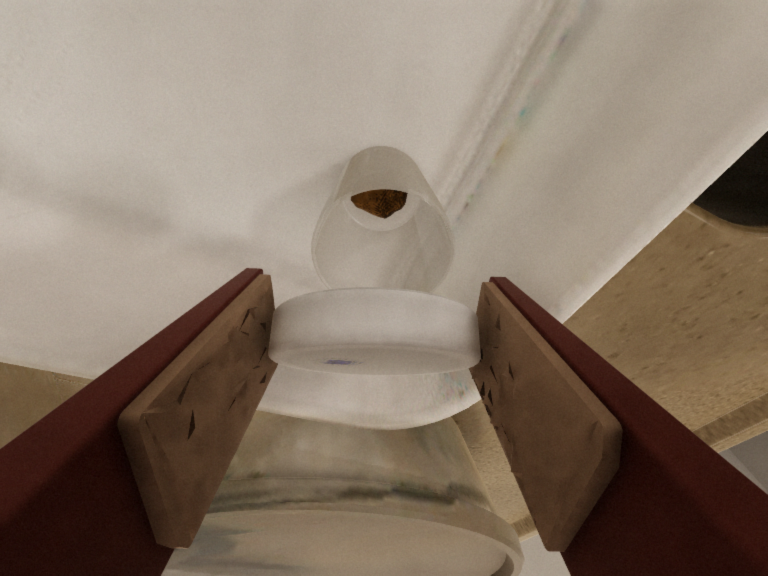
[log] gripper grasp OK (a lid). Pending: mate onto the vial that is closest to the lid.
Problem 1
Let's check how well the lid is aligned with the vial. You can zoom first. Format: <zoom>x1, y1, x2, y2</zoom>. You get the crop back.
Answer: <zoom>190, 120, 590, 520</zoom>
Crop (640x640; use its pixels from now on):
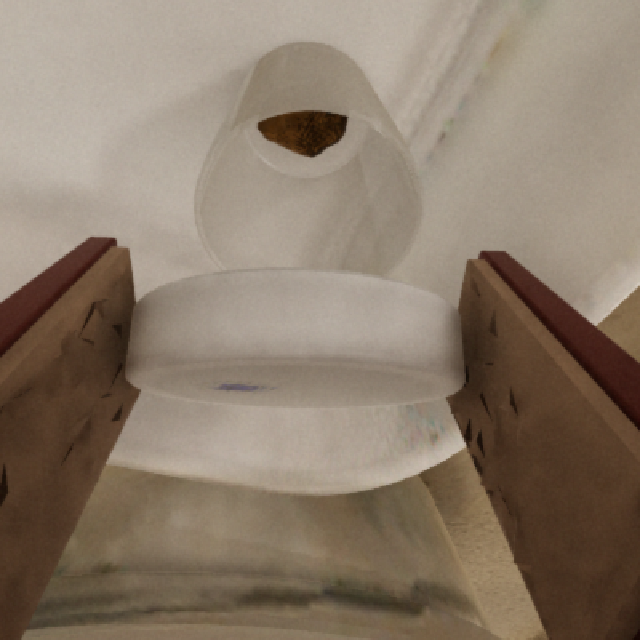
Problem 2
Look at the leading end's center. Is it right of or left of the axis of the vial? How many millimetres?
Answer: Left, 2.0 mm
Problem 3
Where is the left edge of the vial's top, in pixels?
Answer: (193, 221)
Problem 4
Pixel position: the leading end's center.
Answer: (297, 326)
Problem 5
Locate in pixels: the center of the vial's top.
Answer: (309, 219)
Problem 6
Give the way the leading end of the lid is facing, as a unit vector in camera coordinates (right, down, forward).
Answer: [0.02, -0.92, 0.38]
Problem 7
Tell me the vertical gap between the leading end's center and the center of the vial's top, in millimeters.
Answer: 22.3 mm
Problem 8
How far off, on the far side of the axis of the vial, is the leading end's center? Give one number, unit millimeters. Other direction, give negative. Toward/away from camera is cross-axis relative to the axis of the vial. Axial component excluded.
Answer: 3.9
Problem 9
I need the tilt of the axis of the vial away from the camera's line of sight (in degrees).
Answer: 31°
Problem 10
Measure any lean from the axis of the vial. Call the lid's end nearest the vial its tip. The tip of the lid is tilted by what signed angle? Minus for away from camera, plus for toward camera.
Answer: +31°
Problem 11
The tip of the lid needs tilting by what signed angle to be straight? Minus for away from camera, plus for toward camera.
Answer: -31°
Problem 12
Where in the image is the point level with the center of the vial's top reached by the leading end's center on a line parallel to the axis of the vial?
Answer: (298, 239)
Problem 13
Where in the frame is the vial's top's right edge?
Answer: (425, 218)
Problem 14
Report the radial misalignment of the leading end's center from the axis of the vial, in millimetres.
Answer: 4.4 mm
